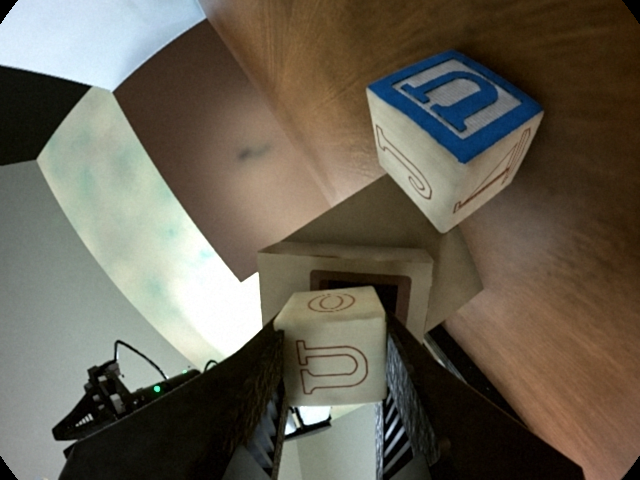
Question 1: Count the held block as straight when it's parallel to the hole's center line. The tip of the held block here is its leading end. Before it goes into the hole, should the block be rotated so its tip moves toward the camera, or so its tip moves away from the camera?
It should be rotated so its tip moves toward the camera.
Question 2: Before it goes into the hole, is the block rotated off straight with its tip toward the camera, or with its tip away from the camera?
It's rotated with its tip away from the camera.
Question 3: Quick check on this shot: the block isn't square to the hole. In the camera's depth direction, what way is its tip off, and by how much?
Away from the camera, 8°
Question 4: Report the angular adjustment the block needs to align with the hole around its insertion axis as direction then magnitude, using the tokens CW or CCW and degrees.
CW 8
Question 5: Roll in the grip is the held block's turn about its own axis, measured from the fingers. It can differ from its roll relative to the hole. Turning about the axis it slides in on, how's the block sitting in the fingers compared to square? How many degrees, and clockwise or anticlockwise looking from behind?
8 degrees anticlockwise
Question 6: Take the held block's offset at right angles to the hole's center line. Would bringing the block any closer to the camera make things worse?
No
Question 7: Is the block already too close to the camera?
No
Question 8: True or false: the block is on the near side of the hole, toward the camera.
False
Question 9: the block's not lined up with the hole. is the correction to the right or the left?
to the right
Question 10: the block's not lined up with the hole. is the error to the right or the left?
to the left
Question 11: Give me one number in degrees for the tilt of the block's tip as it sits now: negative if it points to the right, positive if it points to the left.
+7°
